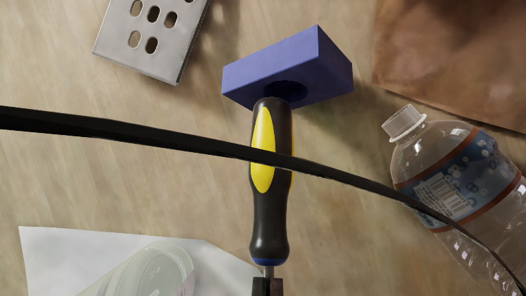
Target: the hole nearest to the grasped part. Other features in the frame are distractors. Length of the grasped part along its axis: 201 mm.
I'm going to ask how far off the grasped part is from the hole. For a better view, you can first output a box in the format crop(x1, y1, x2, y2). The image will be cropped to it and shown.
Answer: crop(170, 60, 370, 260)
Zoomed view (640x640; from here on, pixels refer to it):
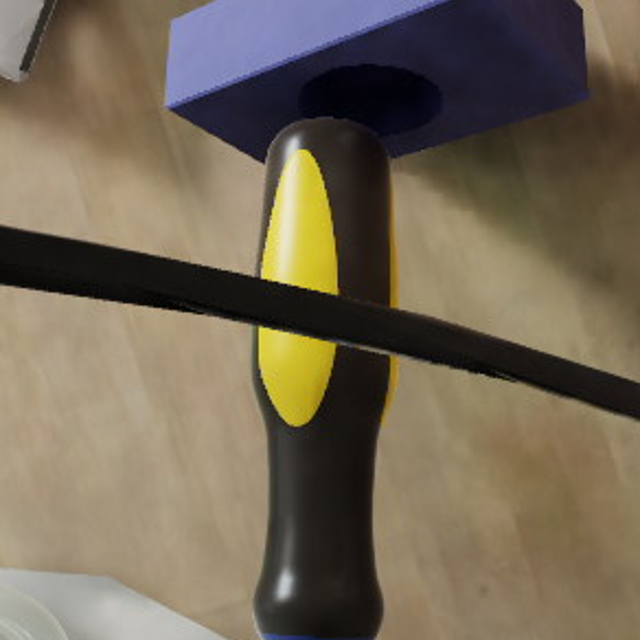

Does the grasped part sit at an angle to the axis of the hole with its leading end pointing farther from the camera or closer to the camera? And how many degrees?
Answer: Closer, 4.9°

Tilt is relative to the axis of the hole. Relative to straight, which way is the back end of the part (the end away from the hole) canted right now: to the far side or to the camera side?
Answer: Far side

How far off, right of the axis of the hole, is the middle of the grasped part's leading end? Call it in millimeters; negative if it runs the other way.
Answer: -8.0

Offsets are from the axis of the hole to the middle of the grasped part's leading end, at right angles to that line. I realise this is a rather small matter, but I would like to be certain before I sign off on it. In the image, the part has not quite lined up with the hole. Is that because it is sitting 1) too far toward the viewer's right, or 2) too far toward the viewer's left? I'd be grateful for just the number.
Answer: 2

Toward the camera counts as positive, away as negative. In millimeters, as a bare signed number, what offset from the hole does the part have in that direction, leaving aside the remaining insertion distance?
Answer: -1.7
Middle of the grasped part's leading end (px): (328, 128)
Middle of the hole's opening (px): (369, 103)
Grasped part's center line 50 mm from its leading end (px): (322, 380)
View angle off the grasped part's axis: 67.0°
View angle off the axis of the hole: 60.8°
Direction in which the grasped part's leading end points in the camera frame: [0.03, -0.97, 0.26]
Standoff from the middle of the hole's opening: 4.7 mm
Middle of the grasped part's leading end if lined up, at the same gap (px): (369, 124)
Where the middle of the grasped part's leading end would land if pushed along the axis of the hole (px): (328, 107)
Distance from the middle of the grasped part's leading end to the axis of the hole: 8.2 mm
